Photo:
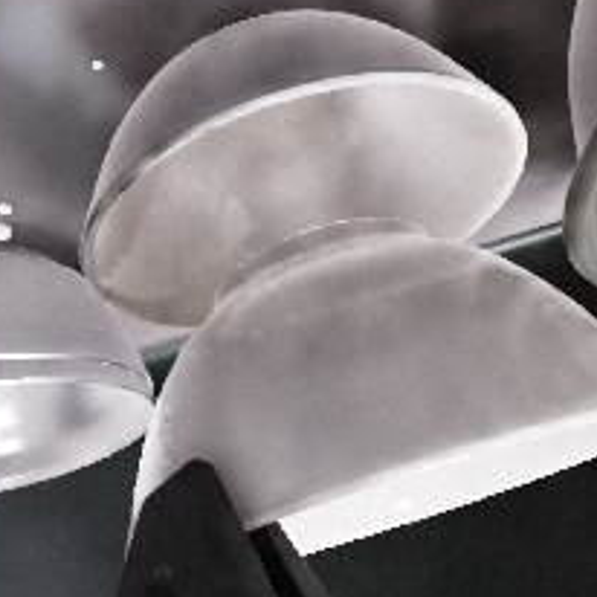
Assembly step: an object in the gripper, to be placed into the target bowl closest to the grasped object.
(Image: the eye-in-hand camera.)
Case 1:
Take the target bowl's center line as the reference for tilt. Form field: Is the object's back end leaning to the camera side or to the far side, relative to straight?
The back end leans 2.3° to the far side.
